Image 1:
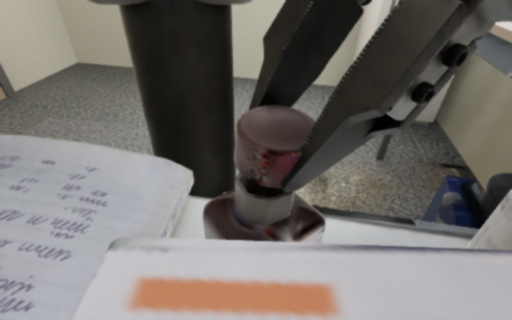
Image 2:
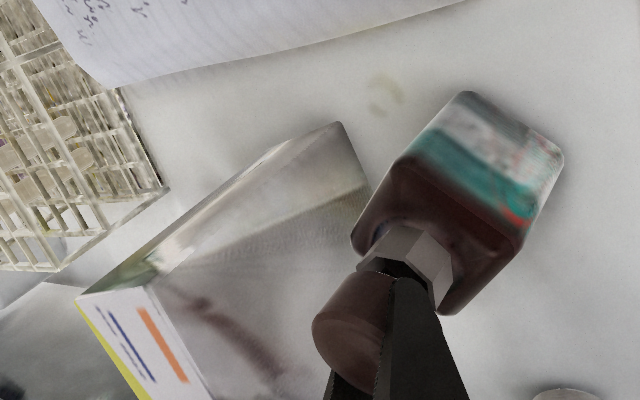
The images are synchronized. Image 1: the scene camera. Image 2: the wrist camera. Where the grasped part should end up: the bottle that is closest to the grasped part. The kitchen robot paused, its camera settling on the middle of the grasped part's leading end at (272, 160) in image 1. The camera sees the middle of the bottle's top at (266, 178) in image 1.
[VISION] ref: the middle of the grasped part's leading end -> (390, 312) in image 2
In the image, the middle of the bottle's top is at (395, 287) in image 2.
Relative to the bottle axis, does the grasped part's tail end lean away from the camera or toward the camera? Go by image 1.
toward

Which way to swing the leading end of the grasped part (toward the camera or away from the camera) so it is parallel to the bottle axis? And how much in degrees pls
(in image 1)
toward, 4°

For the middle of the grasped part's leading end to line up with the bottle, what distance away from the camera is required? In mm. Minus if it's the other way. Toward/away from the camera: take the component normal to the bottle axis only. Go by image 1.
-1.6
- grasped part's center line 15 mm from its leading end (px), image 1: (279, 125)
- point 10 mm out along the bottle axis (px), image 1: (267, 156)
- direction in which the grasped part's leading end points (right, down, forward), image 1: [-0.10, 0.75, 0.65]
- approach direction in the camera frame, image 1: [-0.03, 0.80, 0.60]
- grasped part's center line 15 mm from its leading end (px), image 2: (360, 359)
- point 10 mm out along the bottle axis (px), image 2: (376, 313)
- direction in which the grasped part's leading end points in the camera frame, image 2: [0.54, -0.58, 0.62]
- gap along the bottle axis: 7.1 mm
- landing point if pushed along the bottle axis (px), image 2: (403, 294)
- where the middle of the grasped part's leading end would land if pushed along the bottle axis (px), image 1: (271, 176)

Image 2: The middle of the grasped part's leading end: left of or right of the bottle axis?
right

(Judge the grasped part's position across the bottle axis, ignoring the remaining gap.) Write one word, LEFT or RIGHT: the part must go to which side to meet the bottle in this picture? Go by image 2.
LEFT
